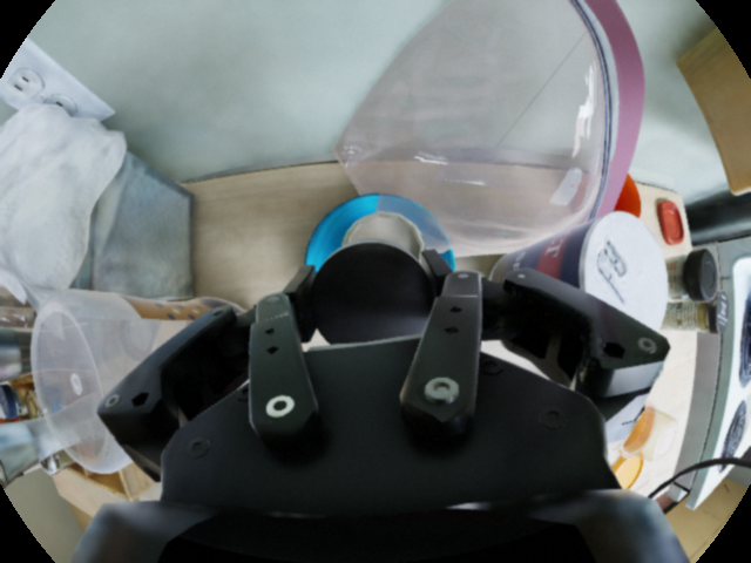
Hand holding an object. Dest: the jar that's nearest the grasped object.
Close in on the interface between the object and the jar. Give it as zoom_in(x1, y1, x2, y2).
zoom_in(230, 130, 550, 450)
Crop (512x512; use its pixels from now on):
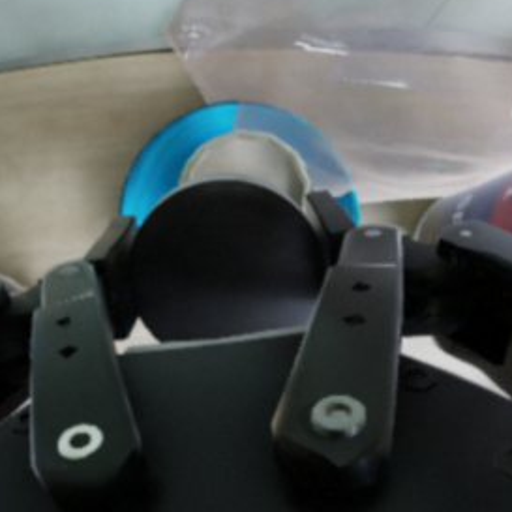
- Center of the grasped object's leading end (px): (226, 265)
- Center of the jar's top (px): (247, 190)
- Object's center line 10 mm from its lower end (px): (226, 277)
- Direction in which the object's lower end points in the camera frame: [0.00, -0.26, 0.97]
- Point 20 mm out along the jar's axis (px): (250, 177)
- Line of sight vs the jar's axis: 11 deg
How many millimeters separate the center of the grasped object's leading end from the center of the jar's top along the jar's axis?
Can't tell exactly when looking along the axis: about 20 to 37 mm. A look from the side would help.
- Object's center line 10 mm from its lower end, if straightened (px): (226, 263)
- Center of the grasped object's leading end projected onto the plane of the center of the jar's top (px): (226, 267)
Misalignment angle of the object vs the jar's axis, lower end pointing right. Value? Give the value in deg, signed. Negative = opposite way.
0
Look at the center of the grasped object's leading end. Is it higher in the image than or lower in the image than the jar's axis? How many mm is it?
Lower, 26.0 mm
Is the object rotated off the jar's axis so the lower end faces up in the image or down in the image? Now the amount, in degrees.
Up, 20 deg
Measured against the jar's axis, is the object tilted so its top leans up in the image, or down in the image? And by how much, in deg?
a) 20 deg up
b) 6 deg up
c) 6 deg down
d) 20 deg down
d
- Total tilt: 20 deg
